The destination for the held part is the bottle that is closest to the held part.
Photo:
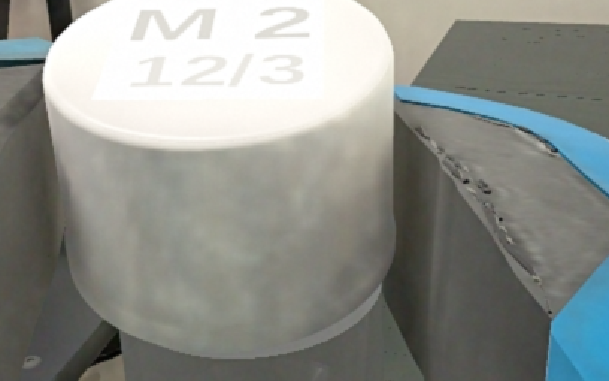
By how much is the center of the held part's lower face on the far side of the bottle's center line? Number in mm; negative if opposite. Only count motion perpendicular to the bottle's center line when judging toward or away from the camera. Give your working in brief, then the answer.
Lower end at (231, 231), bottle at (248, 279)
Gap along the axis ≈ 8.2 mm
Pushed straight on, it lands at (236, 287)
Its miss has a component of 7.4 px closer to the camera
Scale that way ≈ 3.99 px/mm
Offset = 7.4 / 3.99 = 1.9 mm
Answer: -1.9
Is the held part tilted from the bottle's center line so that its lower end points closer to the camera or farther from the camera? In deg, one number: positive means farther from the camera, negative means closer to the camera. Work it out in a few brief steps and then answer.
If it were straight, the held part would be seen about 62° from end-on
It's seen about 51° from end-on
Its rear end leans 62 - 51 = 11° closer to the camera, so its lower end points farther from the camera
Answer: 11
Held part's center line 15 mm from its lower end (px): (224, 132)
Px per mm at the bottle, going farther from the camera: 3.9
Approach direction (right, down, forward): [0.06, 0.94, 0.33]
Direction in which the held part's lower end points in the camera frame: [0.05, 0.86, 0.51]
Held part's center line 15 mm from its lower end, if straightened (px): (223, 121)
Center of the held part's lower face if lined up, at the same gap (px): (244, 223)
